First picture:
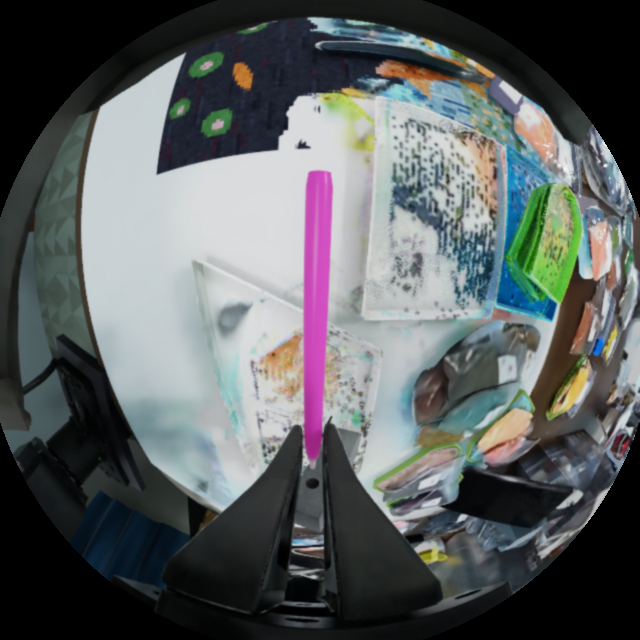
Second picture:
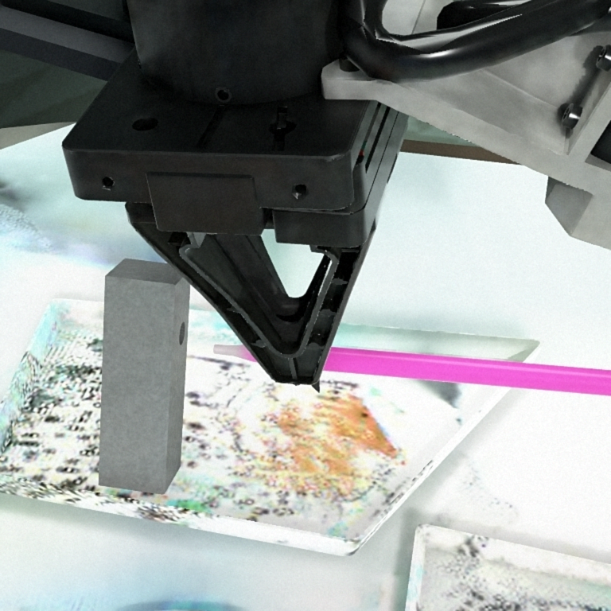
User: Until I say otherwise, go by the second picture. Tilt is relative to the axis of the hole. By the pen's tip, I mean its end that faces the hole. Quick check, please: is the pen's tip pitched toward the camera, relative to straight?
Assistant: No

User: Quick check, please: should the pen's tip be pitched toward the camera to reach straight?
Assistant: Yes

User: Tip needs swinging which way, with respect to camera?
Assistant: Toward the camera.

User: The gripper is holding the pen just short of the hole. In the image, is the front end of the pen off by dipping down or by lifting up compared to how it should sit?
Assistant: down

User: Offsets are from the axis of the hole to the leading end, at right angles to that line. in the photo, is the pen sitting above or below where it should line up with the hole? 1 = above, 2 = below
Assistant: 2

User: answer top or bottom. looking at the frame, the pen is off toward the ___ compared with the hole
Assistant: bottom

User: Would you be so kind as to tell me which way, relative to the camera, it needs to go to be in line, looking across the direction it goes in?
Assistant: Toward the camera

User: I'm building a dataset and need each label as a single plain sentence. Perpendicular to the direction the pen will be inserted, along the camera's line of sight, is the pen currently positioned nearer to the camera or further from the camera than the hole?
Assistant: It is positioned further from the camera.
